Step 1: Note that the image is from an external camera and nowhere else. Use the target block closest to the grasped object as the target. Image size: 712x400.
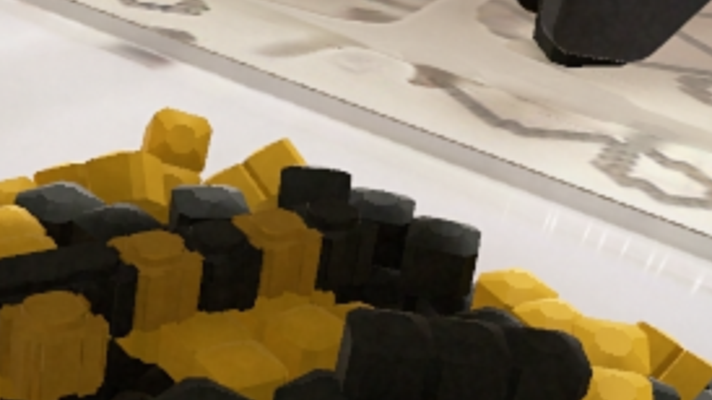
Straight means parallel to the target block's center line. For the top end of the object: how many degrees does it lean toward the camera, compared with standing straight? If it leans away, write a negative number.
+4°
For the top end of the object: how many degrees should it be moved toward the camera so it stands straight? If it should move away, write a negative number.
-4°
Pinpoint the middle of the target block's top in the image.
(556, 309)
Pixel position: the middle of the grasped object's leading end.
(580, 49)
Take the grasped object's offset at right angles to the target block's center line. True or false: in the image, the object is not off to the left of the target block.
False
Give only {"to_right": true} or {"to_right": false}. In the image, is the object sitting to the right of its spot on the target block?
{"to_right": false}
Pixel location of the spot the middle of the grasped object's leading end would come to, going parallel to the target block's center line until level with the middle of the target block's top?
(528, 290)
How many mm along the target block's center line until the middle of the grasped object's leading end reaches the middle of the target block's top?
28.4 mm
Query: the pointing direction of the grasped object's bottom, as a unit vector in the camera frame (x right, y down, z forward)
[-0.08, 0.88, 0.46]
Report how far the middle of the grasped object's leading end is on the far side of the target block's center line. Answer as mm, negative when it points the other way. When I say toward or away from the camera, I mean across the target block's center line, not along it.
2.9
